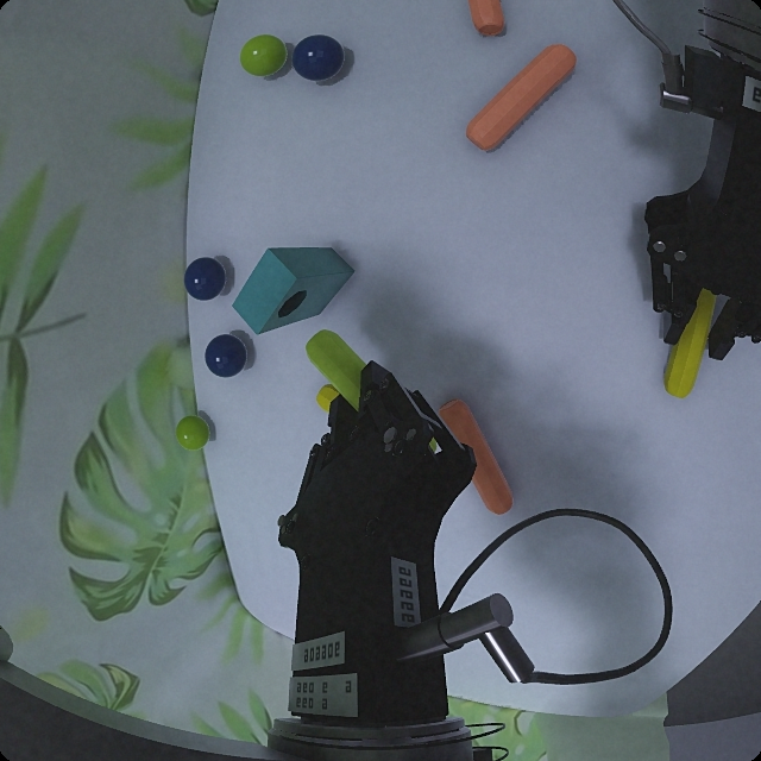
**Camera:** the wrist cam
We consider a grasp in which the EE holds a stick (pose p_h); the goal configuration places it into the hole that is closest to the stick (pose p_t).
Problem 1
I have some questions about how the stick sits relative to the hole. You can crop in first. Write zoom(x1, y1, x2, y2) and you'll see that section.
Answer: zoom(220, 250, 370, 400)
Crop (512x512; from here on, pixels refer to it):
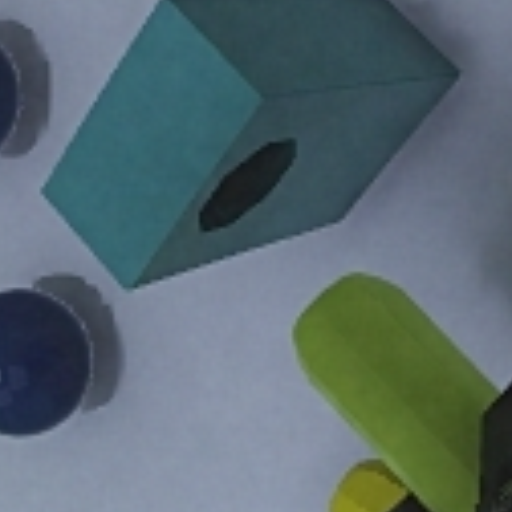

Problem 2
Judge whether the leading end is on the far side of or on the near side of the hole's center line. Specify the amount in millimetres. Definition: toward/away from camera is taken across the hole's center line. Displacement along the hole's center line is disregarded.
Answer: near side, 2.6 mm

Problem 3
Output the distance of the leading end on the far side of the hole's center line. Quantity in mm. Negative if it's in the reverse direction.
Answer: -2.6

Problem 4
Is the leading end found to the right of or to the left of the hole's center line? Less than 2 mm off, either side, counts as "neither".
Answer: left

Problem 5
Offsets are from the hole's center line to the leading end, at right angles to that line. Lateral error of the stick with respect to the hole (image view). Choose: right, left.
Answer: Left

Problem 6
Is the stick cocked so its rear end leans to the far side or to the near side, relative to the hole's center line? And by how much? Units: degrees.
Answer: far side, 0.2 deg

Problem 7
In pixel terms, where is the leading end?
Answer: (324, 303)

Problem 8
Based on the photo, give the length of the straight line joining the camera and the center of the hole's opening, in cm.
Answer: 20.0 cm

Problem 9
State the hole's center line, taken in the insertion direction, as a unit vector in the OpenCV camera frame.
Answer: [-0.68, -0.73, 0.02]

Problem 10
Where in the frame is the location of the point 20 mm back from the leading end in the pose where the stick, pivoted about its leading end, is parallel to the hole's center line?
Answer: (412, 399)

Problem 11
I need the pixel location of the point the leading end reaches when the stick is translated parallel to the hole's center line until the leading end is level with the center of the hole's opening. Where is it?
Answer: (227, 197)
